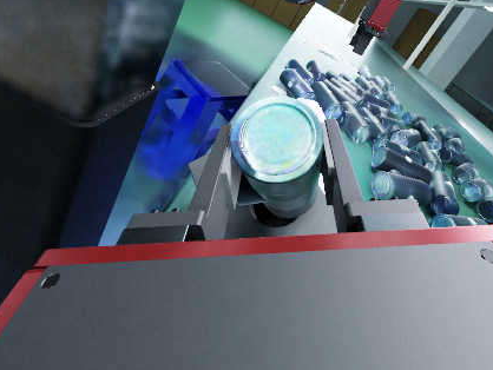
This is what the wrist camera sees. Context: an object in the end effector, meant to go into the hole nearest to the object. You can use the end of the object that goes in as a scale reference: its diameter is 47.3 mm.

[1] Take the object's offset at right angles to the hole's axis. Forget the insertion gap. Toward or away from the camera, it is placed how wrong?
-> Too far away from the camera
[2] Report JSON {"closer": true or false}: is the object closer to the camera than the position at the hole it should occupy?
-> {"closer": false}
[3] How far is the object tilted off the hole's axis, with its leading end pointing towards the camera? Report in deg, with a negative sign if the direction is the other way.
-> -3
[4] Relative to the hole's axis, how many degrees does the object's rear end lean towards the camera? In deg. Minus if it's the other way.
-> 3
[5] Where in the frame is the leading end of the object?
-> [289, 187]
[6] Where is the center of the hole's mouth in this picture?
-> [277, 195]
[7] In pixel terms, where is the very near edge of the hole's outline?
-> [286, 225]
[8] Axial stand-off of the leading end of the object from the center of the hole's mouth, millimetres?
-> Hard to tell from this far: about 0 to 13 mm. A closer look would settle it.
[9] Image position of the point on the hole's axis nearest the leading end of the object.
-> [277, 194]
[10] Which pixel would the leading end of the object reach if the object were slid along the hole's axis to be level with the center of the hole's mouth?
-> [289, 188]
